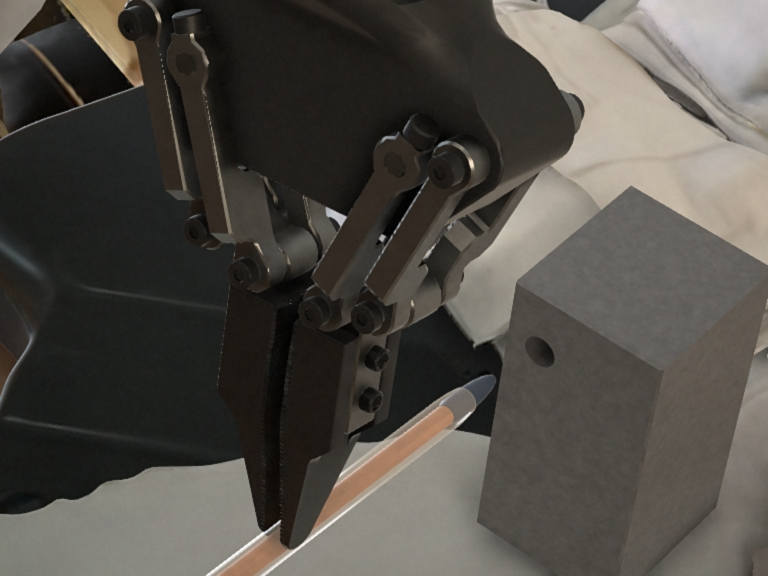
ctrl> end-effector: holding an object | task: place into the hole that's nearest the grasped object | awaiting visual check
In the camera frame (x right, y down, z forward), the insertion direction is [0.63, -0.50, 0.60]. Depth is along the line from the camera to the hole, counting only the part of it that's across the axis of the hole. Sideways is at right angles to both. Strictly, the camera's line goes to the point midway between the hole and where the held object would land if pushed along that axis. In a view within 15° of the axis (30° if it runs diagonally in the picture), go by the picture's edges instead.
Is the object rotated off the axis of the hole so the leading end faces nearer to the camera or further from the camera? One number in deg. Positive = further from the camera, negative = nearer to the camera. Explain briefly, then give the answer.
Leading end at [494, 377]
50 mm back along its center line: [358, 481]
If it were straight, that would be at [357, 494]
The difference has a component of 9.3 px nearer to the camera
At about 2.53 px/mm, that's 9.3 / 2.53 = 3.7 mm
Its rear end leans asin(3.7 / 50) = 4° that way, so its leading end points further from the camera
Answer: 4
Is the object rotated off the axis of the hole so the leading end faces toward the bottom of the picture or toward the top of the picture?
Down
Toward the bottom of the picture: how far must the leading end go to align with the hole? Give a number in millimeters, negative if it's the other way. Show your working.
Leading end at [494, 377], hole at [539, 351]
Gap along the axis ≈ 17.2 mm
Pushed straight in, it lands at [538, 339]
Its miss has a component of 10.4 px toward the top of the picture
Scale that way ≈ 4.27 px/mm
Offset = 10.4 / 4.27 = 2.4 mm
Answer: 2.4
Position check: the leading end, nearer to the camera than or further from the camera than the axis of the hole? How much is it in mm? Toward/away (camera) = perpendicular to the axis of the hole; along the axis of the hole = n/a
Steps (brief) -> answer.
Leading end at [494, 377], hole at [539, 351]
Gap along the axis ≈ 17.2 mm
Pushed straight in, it lands at [538, 339]
Its miss has a component of 7.1 px nearer to the camera
Scale that way ≈ 2.64 px/mm
Offset = 7.1 / 2.64 = 2.7 mm
Answer: Nearer, 2.7 mm
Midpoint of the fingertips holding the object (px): [281, 548]
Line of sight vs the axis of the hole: 52°
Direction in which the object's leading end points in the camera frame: [0.62, -0.44, 0.65]
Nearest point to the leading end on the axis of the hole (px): [495, 390]
